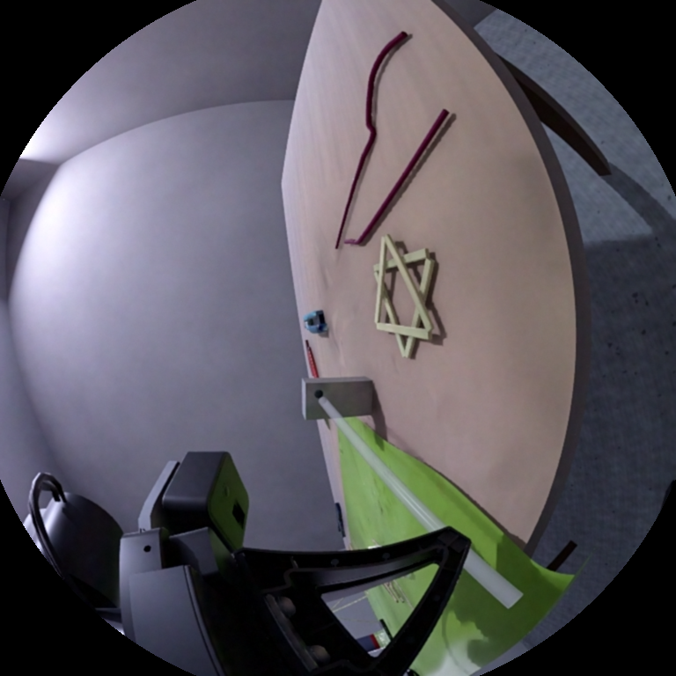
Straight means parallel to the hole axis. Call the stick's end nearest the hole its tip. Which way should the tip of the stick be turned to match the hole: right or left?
Right

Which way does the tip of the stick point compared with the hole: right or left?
Left

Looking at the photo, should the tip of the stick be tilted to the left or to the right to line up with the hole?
To the right.

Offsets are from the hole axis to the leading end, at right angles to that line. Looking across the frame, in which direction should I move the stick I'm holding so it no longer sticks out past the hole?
To the left.

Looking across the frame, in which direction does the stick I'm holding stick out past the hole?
To the right.

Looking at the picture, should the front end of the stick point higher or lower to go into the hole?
lower

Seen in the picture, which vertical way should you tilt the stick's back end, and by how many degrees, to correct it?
Up, 9°

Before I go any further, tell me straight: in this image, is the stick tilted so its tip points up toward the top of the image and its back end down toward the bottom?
Yes

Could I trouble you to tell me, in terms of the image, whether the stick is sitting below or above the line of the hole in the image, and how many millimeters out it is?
Below, 5.3 mm

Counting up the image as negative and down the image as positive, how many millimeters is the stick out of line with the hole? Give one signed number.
+5.3 mm
